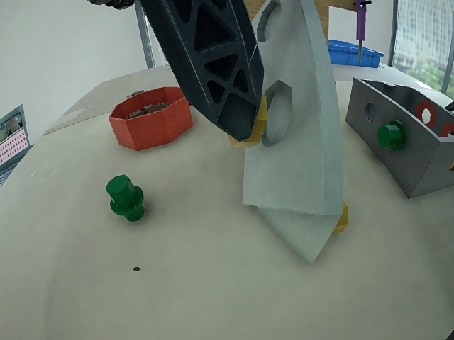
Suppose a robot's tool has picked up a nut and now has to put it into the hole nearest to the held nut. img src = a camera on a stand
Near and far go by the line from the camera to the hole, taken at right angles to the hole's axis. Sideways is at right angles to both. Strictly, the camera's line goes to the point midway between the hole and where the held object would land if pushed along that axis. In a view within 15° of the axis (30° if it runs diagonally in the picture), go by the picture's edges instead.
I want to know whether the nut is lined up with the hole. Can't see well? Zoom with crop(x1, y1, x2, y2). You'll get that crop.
crop(200, 20, 370, 190)
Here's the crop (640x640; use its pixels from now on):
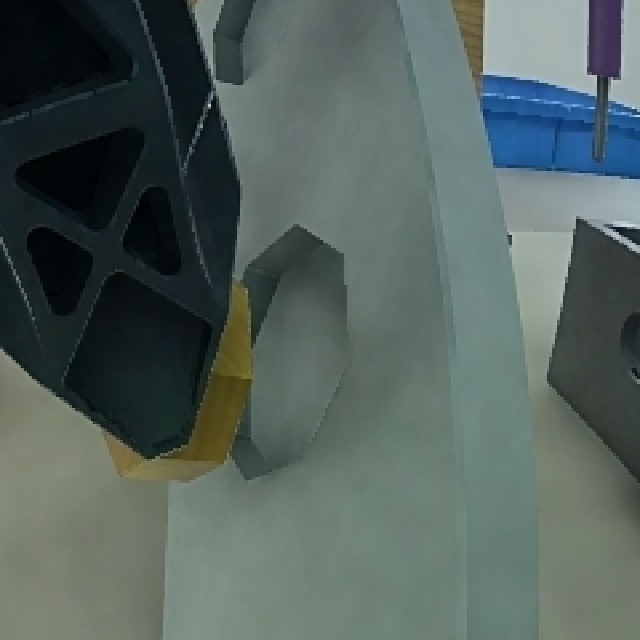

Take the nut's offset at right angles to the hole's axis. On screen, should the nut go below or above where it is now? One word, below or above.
above

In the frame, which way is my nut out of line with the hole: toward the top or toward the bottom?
bottom

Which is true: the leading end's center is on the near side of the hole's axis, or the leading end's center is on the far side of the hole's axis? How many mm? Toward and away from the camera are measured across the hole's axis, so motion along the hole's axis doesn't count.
far side, 0.1 mm

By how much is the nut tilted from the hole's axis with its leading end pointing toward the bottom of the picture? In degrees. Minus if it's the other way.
-5

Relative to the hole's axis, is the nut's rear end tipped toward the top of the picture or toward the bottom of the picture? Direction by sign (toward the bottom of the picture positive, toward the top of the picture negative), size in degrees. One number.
5

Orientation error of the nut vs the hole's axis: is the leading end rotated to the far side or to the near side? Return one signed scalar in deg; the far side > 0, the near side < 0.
-2

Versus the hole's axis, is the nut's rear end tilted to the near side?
no

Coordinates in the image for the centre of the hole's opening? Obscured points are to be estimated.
(272, 351)

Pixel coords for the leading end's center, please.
(204, 371)

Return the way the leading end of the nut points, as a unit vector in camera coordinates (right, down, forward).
[0.96, 0.03, 0.27]

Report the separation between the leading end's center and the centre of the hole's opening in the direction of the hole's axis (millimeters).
9.0 mm

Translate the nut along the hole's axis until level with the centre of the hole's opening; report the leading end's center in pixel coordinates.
(264, 384)

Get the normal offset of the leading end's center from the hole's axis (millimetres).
4.6 mm
